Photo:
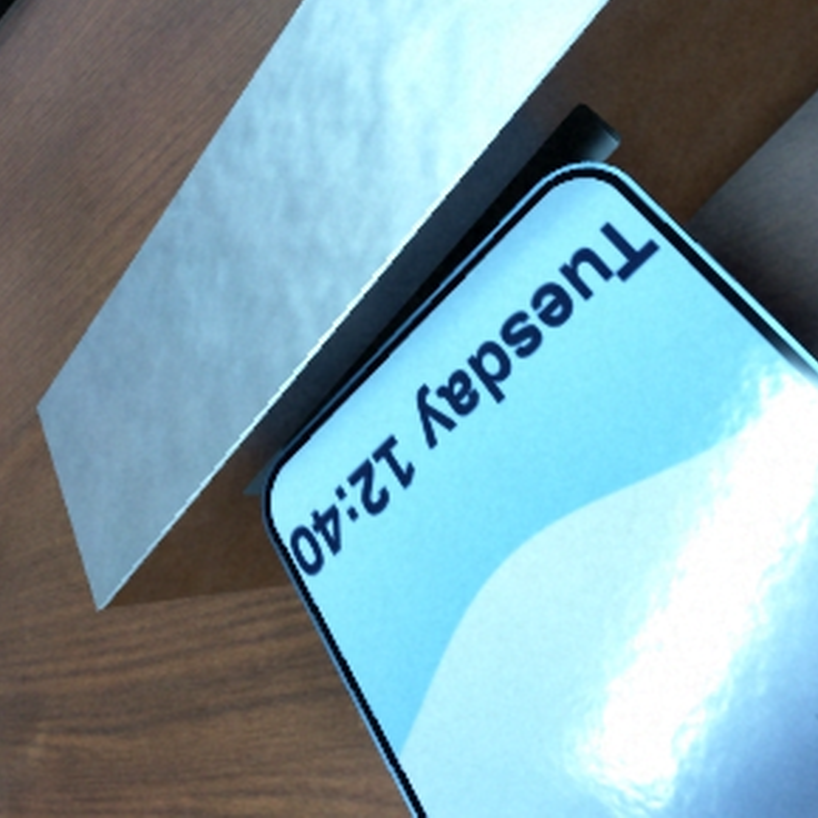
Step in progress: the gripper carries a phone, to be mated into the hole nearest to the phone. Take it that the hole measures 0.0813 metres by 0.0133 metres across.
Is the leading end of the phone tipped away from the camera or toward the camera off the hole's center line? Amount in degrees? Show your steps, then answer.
If it were straight, the phone would be seen about 57° from end-on
It's seen about 61° from end-on
Its back end leans 61 - 57 = 4° away from the camera, so its leading end points toward the camera
Final answer: Toward, 4°

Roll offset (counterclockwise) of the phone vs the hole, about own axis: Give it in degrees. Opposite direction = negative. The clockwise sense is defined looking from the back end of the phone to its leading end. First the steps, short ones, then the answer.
Across its leading end, its midline runs from (277, 472) to (571, 167)
Matched to the hole, that would run from (289, 471) to (563, 161)
So it's rolled about 5° clockwise
Final answer: -5

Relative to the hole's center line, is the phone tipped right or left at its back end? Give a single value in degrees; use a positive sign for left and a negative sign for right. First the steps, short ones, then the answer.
Leading end at (411, 333)
50 mm back along its center line: (618, 622)
If it were straight, that would be at (606, 627)
The difference has a component of 13.1 px right
At about 8.26 px/mm, that's 13.1 / 8.26 = 1.6 mm
Its back end leans asin(1.6 / 50) = 2° that way, so its leading end points left
Final answer: -2

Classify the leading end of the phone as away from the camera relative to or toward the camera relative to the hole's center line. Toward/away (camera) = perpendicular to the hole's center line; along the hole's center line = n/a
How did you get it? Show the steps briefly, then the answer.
Leading end at (411, 333), hole at (416, 331)
Gap along the axis ≈ 0.7 mm
Pushed straight in, it lands at (409, 329)
Its miss has a component of 5.2 px toward the camera
Scale that way ≈ 3.57 px/mm
Offset = 5.2 / 3.57 = 1.5 mm
Final answer: Toward
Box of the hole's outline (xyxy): [240, 100, 624, 494]
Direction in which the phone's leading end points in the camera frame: [-0.53, -0.73, 0.43]
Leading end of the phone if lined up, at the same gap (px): (418, 334)
